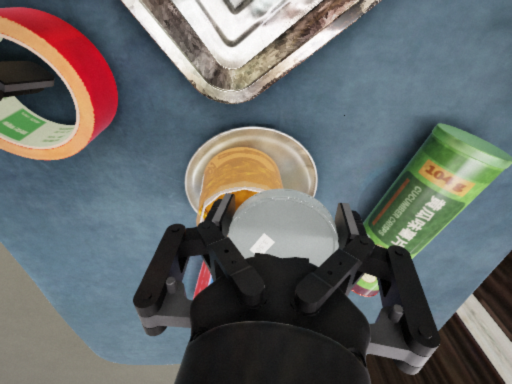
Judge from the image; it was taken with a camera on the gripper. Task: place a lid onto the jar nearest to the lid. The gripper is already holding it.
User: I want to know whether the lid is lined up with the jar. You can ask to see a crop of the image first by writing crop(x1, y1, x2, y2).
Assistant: crop(90, 84, 390, 384)
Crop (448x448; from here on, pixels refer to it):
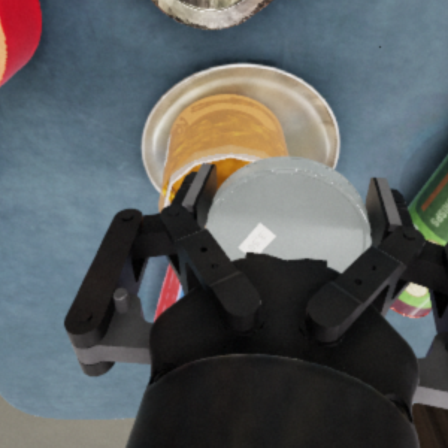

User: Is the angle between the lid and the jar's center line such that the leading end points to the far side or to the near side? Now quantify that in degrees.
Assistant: far side, 15°

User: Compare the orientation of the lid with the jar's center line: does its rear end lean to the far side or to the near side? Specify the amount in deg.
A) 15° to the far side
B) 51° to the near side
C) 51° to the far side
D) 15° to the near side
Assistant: D

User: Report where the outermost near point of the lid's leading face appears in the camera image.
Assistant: (285, 155)

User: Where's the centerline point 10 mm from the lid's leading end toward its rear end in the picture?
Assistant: (286, 239)

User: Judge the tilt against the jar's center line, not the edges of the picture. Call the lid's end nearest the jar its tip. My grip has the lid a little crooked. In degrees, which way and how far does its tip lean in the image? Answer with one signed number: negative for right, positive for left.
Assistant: -9°

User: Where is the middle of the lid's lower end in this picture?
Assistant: (286, 228)

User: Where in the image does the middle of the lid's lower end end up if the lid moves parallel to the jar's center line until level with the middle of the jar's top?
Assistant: (280, 196)

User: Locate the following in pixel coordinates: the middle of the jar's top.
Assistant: (229, 207)

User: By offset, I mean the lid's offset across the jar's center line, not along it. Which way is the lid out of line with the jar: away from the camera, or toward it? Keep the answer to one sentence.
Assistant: It is out of line toward the camera.

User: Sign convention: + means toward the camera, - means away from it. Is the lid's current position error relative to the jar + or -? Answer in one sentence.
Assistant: The error is +.
